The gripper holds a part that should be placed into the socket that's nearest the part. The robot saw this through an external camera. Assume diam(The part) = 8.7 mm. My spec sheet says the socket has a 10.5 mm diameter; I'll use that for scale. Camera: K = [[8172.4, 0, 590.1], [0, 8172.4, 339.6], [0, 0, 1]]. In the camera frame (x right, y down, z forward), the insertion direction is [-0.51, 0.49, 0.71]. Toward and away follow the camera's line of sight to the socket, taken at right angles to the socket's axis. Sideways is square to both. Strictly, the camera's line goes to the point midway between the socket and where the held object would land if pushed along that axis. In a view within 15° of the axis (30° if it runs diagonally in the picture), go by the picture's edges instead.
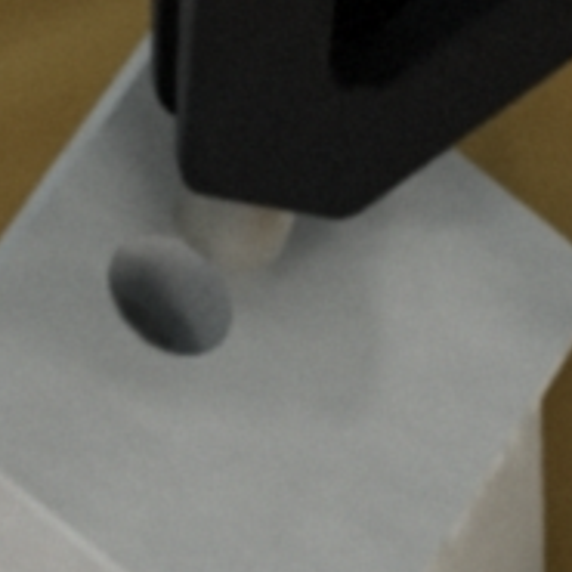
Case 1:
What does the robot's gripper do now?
Swing the part's rear end 12.1° right and 8.8° to the near side, pivoting on its leading end. Shift the part 8 mm to the near side. Then guide it straight in.
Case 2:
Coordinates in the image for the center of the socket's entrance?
x=170, y=294
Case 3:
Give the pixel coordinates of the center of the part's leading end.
x=224, y=229
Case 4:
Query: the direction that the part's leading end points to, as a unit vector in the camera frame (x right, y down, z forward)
[-0.41, 0.70, 0.59]
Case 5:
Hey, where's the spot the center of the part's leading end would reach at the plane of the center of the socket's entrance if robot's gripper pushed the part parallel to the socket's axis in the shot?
x=217, y=237
